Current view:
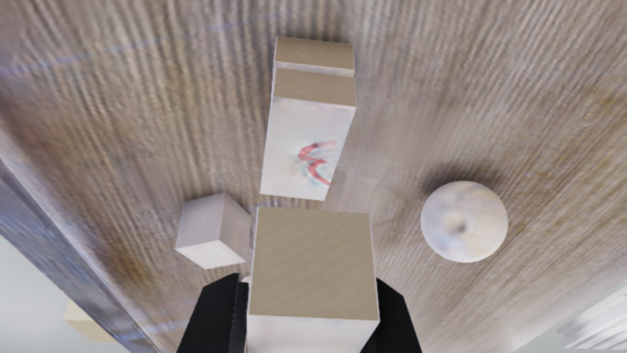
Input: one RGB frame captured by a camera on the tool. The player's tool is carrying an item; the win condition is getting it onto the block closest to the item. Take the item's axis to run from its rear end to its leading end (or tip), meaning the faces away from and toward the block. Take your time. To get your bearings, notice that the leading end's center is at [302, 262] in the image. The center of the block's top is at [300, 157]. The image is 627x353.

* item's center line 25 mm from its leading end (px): [301, 344]
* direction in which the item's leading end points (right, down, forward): [0.00, -0.79, 0.61]
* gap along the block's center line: 0.048 m
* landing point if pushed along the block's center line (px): [307, 143]
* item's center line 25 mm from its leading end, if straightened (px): [299, 345]
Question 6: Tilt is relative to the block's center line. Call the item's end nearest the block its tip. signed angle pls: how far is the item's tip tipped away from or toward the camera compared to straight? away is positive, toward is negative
+1.9°
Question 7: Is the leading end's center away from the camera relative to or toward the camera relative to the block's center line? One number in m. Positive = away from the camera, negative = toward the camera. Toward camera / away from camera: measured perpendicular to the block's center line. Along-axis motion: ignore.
-0.008
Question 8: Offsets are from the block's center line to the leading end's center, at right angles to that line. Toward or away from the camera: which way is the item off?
Toward the camera
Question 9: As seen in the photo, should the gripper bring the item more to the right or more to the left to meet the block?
It should bring it more to the left.
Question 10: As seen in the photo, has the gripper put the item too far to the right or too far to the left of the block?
It has put it too far to the right.
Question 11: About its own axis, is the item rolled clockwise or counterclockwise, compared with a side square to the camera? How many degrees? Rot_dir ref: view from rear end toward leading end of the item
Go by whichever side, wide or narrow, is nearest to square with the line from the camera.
clockwise, 5.2°
